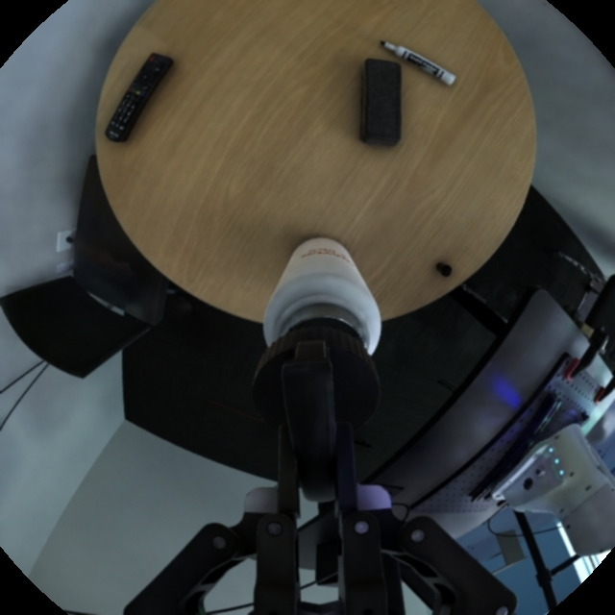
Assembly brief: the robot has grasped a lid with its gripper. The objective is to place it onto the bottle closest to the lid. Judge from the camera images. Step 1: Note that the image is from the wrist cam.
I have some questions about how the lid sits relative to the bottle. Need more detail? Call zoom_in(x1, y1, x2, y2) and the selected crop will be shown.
zoom_in(220, 290, 450, 520)
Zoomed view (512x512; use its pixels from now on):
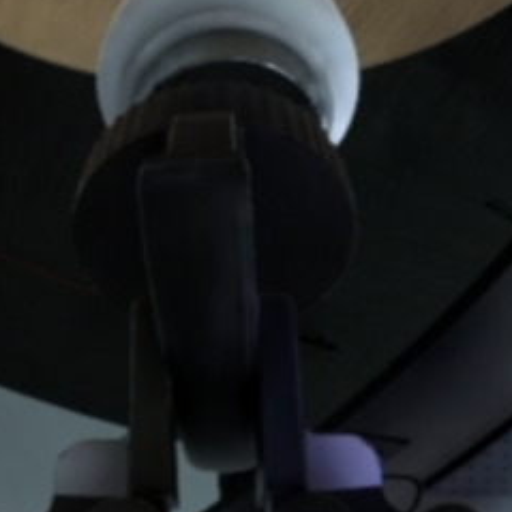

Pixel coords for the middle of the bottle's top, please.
(229, 145)

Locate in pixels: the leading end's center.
(214, 196)

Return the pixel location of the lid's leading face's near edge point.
(213, 78)

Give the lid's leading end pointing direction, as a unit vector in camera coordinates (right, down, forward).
[0.03, -0.36, 0.93]

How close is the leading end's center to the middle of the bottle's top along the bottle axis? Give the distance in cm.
1.96 cm

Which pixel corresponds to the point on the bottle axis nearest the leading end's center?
(229, 185)

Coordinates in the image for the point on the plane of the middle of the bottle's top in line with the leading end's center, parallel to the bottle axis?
(215, 156)

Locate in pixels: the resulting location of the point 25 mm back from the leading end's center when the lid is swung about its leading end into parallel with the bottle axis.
(213, 261)

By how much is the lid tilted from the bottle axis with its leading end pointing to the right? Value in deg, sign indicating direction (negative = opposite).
-1

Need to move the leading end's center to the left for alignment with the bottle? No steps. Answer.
no

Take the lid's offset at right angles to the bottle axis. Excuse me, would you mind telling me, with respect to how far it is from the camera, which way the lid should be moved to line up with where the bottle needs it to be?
Nearer the camera

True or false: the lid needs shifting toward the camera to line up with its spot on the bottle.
True
